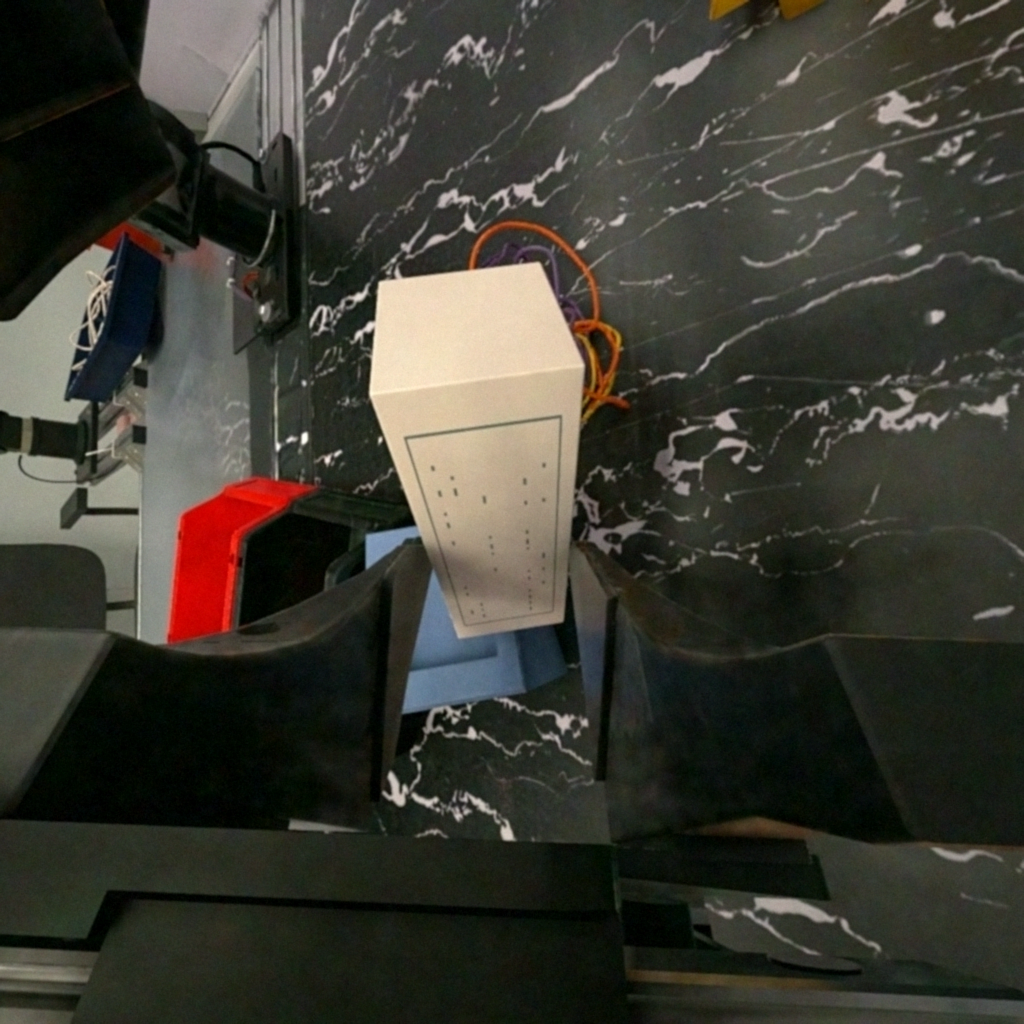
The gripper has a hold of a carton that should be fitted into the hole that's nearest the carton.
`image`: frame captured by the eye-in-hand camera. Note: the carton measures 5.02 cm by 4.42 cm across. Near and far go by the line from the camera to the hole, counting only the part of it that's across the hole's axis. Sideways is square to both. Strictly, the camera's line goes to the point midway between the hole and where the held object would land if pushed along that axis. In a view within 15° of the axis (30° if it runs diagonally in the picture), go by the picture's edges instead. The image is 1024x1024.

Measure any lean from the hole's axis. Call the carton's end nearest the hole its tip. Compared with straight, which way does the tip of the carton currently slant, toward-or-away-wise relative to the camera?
Toward the camera
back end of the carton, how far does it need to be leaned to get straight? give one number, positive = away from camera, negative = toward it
-9°
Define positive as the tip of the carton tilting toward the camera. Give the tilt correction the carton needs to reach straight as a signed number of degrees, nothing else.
-9
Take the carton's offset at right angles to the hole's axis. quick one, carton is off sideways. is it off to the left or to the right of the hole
to the right
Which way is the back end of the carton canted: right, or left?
It's canted right.
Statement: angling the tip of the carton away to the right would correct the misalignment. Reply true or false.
true
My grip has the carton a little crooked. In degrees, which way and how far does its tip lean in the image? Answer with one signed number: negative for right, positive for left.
7°
